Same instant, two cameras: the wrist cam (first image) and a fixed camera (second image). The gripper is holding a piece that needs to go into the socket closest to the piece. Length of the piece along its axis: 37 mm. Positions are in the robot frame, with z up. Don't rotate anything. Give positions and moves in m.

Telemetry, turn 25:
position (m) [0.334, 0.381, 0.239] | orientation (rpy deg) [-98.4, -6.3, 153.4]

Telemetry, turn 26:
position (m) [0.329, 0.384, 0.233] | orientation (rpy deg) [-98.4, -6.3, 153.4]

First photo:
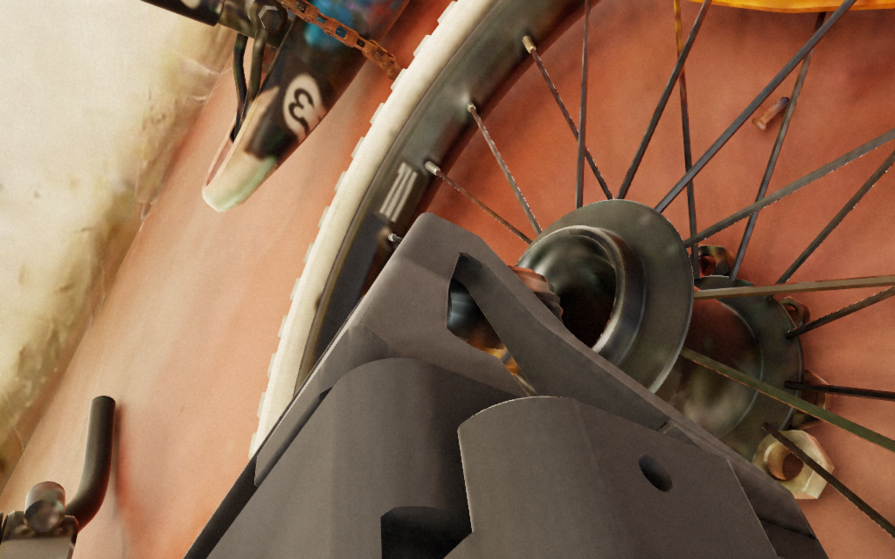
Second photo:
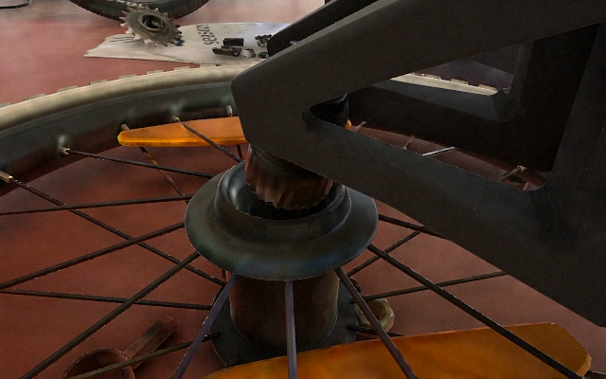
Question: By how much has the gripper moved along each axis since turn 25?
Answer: [-0.005, 0.003, -0.006]

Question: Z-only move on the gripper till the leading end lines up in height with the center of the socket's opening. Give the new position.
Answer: [0.329, 0.384, 0.229]
